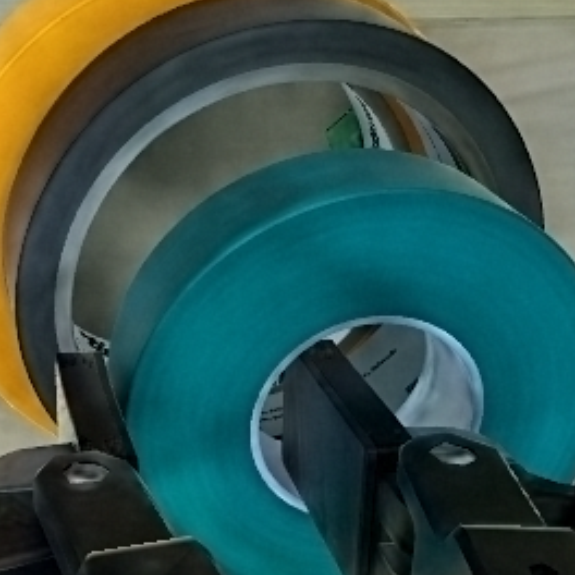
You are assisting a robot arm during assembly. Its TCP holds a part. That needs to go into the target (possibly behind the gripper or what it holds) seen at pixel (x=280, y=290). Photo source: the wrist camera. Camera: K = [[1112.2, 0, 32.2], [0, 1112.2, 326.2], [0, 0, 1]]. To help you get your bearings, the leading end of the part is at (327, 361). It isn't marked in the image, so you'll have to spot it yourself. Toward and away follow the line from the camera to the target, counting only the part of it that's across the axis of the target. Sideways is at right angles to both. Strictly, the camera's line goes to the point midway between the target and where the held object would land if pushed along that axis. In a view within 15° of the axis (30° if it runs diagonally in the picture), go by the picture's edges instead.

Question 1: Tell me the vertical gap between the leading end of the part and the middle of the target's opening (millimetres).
17
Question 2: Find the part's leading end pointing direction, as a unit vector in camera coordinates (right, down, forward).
[-0.06, -0.43, 0.90]
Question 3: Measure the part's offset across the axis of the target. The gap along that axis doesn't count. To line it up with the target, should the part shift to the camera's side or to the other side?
the camera's side
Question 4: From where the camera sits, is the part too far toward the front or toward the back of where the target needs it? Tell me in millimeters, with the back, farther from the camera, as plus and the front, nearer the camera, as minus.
+5 mm
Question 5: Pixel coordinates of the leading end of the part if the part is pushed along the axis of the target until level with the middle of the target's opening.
(294, 311)
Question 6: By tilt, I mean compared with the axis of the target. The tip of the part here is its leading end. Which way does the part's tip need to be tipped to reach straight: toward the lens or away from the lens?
Toward the lens, by 4°.
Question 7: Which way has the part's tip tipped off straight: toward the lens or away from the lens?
Away from the lens, by 4°.
